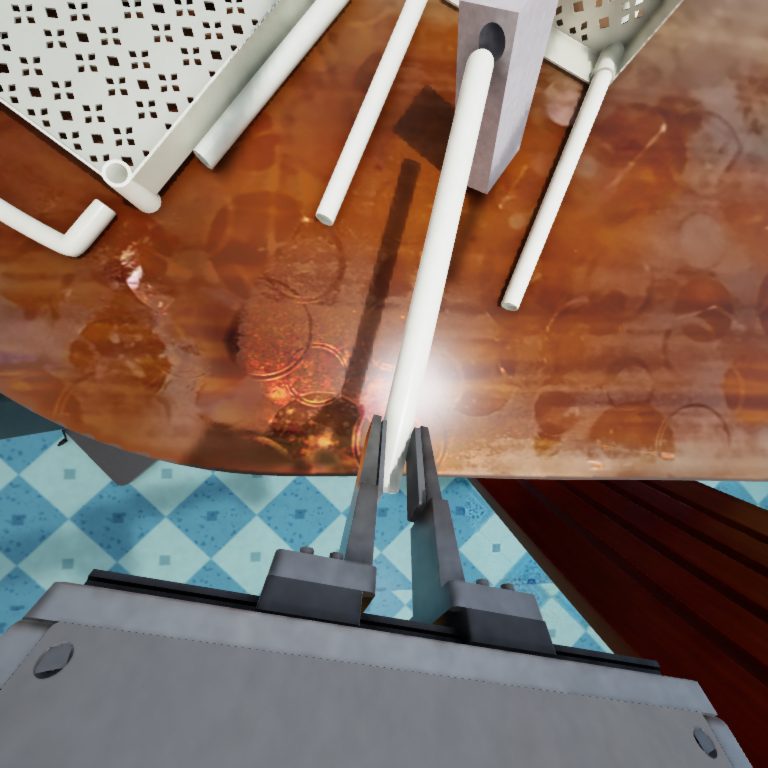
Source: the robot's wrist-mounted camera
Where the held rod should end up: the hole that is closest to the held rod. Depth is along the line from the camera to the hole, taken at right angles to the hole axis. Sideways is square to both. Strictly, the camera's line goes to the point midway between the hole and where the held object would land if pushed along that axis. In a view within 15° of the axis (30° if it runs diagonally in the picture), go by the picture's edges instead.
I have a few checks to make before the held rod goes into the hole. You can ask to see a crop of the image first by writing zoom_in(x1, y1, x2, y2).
zoom_in(380, 10, 550, 180)
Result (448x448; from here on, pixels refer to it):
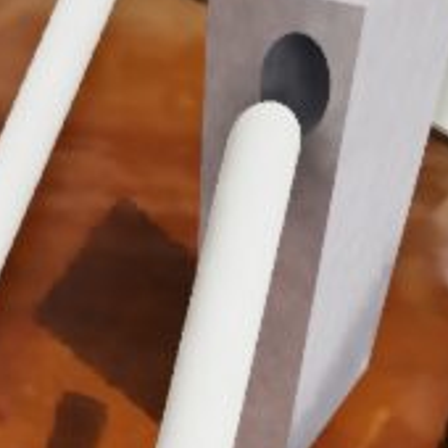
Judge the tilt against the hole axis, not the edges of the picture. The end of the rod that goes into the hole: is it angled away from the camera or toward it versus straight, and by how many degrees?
Away from the camera, 10.7°
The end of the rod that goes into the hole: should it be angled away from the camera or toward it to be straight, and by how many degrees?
Toward the camera, 10.7°
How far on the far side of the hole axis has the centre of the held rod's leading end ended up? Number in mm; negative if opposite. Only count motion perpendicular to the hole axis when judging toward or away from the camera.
4.1
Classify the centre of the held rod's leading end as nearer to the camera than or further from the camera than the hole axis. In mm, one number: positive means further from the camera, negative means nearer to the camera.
4.1
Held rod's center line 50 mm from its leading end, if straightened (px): (133, 319)
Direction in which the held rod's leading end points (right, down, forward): [0.23, -0.97, 0.09]
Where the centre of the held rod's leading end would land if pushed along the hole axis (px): (286, 114)
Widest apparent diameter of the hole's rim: 106 px
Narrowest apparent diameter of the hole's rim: 71 px
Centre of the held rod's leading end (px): (263, 145)
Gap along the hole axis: 9.3 mm
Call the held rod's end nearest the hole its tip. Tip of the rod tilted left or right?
Left
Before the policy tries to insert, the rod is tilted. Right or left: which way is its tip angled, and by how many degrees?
Left, 19.7 degrees
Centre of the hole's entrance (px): (294, 88)
